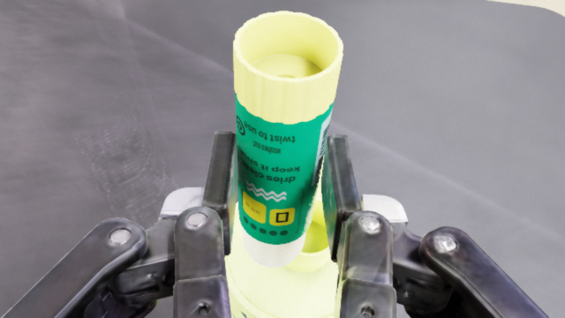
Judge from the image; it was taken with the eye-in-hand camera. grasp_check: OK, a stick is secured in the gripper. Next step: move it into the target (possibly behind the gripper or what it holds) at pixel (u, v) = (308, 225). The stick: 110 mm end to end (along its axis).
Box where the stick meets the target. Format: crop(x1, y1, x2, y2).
crop(110, 38, 390, 318)
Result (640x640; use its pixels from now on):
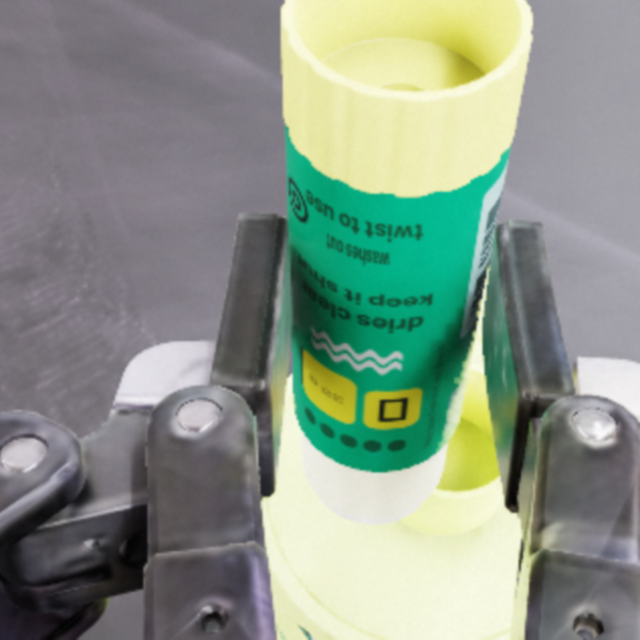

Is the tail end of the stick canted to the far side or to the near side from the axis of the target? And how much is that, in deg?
Far side, 10°

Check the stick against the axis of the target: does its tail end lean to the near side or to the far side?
Far side

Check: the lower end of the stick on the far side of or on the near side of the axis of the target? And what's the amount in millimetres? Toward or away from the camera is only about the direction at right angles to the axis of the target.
Near side, 15.6 mm

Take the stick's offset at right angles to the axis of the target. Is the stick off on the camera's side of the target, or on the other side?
the camera's side

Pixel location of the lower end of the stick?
(372, 467)

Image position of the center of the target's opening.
(453, 427)

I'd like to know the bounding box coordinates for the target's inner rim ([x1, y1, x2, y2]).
[386, 366, 520, 491]

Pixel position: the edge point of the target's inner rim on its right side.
(520, 439)

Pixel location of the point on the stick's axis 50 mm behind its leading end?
(384, 312)

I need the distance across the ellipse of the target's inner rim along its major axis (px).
134 px

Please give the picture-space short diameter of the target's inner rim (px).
122 px

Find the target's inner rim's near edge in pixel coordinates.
(443, 491)

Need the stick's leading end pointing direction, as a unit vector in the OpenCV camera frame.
[-0.05, 0.62, 0.78]

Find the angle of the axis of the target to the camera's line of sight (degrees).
21°

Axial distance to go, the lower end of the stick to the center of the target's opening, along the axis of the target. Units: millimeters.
11.2 mm

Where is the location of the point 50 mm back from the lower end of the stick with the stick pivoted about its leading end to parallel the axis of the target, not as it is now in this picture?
(382, 362)

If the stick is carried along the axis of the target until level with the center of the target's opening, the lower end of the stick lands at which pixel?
(370, 485)
